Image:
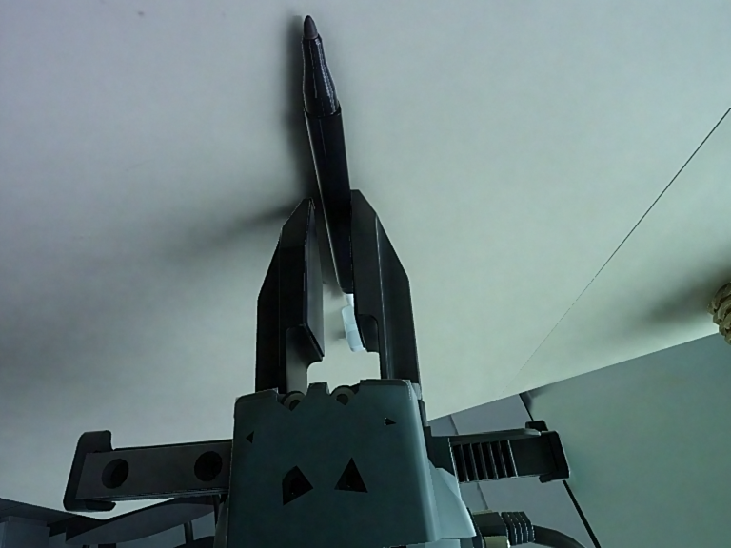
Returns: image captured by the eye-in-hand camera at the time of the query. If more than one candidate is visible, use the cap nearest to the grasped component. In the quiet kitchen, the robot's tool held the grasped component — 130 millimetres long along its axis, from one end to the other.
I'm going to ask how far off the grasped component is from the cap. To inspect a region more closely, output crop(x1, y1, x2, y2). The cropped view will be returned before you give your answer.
crop(300, 240, 400, 340)
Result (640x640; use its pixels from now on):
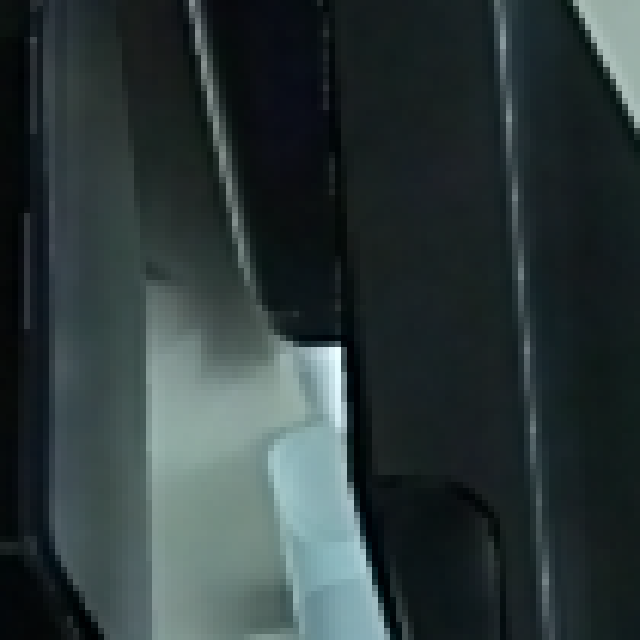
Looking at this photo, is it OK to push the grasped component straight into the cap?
Yes. It's lined up and straight, so guide it straight in.
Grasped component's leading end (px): [340, 425]
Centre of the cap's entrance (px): [344, 478]
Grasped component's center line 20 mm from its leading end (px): [317, 277]
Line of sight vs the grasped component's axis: 30.3°
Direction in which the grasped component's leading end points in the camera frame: [0.05, 0.56, 0.83]
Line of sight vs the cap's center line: 28.8°
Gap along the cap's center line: 7.2 mm
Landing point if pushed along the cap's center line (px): [346, 473]
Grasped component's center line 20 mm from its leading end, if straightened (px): [322, 278]
